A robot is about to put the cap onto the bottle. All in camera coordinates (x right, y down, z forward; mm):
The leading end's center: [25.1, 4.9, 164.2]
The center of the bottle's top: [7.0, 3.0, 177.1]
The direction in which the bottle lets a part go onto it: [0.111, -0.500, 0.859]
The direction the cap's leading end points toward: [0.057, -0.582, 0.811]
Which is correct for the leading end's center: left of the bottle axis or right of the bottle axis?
right
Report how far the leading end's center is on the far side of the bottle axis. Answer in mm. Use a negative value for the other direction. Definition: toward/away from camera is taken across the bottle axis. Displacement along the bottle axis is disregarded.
-4.9
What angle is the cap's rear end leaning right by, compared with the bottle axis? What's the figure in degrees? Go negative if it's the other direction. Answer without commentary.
3
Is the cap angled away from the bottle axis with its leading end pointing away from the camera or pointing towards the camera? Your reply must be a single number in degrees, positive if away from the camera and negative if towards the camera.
-5
